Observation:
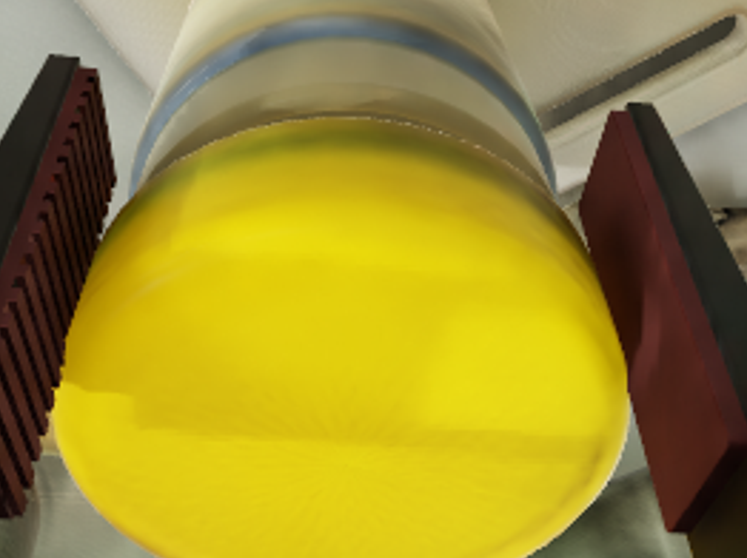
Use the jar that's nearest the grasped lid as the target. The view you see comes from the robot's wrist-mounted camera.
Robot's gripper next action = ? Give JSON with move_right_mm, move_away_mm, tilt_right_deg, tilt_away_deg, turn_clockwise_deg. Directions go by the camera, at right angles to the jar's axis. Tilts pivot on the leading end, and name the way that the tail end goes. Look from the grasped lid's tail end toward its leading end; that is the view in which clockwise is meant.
{"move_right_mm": 0.5, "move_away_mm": -1.2, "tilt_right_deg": 1, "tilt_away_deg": -4, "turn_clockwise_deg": 0}

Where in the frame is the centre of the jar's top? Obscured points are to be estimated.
[349, 313]

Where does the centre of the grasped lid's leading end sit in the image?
[347, 347]

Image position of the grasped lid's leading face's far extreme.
[351, 499]

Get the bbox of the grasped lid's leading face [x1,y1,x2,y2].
[85, 115, 601, 499]

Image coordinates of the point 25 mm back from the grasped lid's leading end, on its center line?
[347, 452]

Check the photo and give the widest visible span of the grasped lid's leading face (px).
516 px

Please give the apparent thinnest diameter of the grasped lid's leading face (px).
383 px

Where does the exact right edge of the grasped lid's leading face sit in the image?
[596, 345]

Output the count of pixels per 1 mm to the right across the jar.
5.3

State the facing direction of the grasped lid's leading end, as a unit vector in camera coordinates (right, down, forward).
[-0.05, -0.71, 0.70]

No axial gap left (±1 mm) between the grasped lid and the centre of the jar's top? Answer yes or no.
no

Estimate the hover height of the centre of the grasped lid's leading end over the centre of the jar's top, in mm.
9.0 mm

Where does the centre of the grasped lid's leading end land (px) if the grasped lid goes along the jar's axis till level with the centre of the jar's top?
[347, 318]
